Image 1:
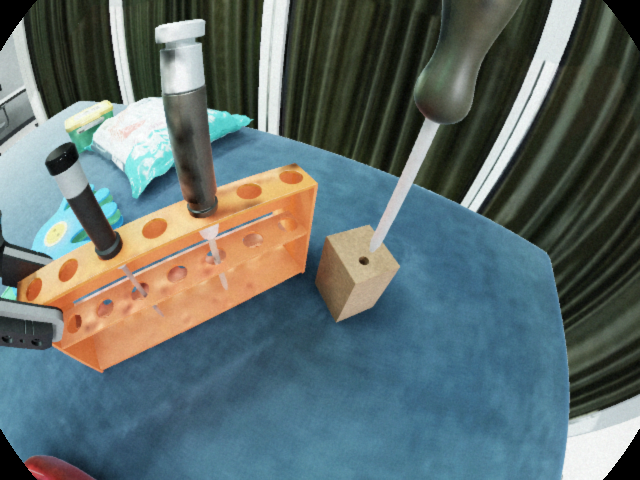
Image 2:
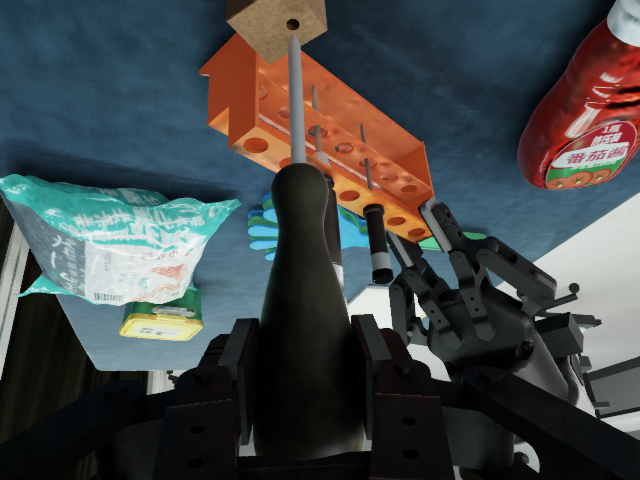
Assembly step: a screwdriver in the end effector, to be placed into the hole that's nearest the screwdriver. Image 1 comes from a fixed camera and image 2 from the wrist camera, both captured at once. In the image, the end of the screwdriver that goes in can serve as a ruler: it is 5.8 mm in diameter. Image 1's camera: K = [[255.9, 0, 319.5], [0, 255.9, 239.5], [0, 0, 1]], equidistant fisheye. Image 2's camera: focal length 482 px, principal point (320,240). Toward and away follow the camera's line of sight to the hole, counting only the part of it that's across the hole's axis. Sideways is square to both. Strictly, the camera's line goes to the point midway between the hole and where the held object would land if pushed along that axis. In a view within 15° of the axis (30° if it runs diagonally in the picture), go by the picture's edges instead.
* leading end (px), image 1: (371,250)
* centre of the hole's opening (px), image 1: (363,260)
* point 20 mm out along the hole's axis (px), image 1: (374,238)
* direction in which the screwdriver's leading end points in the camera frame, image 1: [-0.17, 0.65, 0.74]
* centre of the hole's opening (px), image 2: (292,24)
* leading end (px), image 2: (293,36)
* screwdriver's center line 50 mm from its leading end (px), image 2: (296,117)
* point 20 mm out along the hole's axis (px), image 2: (294,54)
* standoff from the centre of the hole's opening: 10.1 mm
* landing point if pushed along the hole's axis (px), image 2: (292,21)
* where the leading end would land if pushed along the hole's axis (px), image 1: (366,261)
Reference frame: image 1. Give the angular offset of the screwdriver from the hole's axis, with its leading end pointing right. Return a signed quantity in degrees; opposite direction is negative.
-1
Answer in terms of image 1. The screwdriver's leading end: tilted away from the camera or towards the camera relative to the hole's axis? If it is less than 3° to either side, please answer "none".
none
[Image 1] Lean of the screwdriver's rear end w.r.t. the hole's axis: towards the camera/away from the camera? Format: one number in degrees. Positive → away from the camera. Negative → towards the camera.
1
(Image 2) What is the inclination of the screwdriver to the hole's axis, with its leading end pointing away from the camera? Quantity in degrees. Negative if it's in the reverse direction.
2
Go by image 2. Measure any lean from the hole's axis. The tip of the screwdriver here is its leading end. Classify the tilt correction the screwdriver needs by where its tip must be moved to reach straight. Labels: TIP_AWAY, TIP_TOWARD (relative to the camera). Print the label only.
TIP_TOWARD
